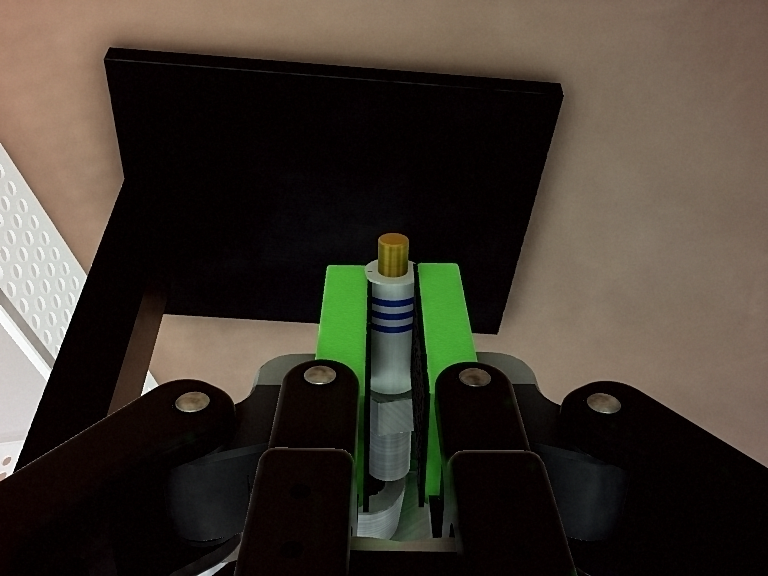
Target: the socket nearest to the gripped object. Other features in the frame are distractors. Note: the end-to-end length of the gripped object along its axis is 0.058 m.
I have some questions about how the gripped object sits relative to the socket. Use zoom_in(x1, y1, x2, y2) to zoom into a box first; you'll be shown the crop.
zoom_in(280, 300, 500, 520)
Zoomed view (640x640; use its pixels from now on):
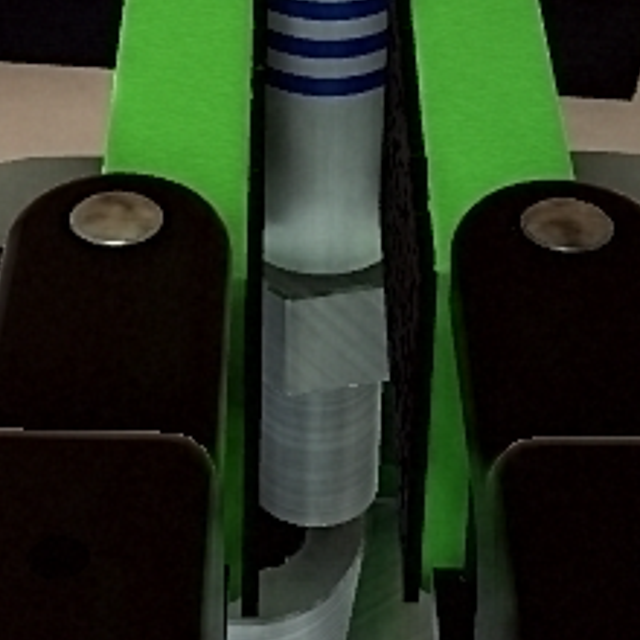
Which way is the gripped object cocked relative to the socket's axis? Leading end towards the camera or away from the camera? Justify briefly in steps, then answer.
If it were straight, the gripped object would be seen about 34° from end-on
It's seen about 49° from end-on
Its rear end leans 49 - 34 = 15° away from the camera, so its leading end points towards the camera
=> Towards
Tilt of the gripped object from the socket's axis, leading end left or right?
Right
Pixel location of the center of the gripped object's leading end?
[314, 486]
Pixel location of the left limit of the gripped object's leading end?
[251, 482]
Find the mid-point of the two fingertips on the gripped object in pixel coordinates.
[323, 36]
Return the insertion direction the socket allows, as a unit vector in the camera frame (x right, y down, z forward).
[-0.09, 0.72, 0.69]
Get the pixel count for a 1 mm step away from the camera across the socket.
10.7
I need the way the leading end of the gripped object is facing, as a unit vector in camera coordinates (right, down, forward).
[-0.02, 0.88, 0.48]
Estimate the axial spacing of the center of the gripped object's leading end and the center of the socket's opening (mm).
4.4 mm
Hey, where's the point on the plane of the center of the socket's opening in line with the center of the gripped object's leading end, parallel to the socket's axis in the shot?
[309, 518]
